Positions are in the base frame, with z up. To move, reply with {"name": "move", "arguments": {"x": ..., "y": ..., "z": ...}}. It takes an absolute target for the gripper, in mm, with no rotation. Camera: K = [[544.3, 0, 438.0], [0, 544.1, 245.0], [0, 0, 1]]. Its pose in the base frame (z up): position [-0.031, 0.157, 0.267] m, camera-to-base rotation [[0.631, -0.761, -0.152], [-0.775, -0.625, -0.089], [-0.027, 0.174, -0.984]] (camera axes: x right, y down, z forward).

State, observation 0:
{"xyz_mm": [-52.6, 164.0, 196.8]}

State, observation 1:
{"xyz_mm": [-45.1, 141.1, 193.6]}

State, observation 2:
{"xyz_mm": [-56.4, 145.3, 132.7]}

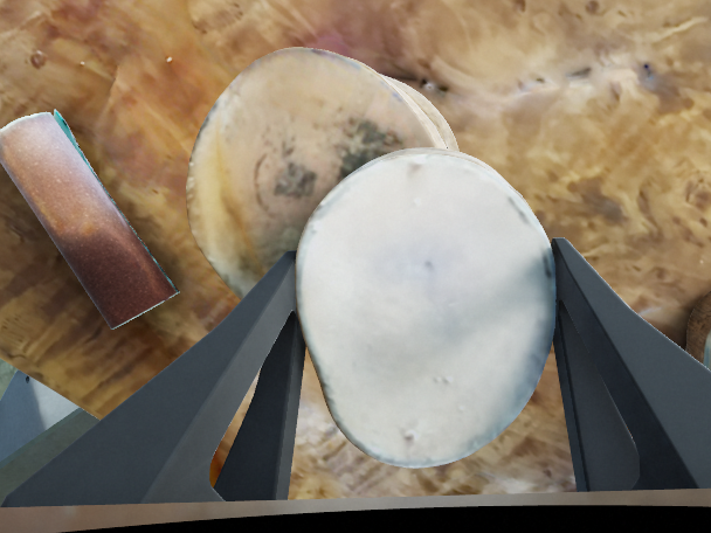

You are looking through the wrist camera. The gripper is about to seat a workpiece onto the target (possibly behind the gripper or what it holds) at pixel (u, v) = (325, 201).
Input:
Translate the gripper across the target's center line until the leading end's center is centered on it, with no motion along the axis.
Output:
{"name": "move", "arguments": {"x": -54.6, "y": 180.4, "z": 132.7}}
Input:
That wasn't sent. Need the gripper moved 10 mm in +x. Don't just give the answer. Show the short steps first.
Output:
Now at [-56.4, 145.3, 132.7]
Move by [10.0, 0.0, 0.0]
x: -56.4 + 10.0 = -46.4
y: 145.3 + 0.0 = 145.3
z: 132.7 + 0.0 = 132.7
Answer: {"name": "move", "arguments": {"x": -46.4, "y": 145.3, "z": 132.7}}
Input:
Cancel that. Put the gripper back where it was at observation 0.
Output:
{"name": "move", "arguments": {"x": -52.6, "y": 164.0, "z": 196.8}}
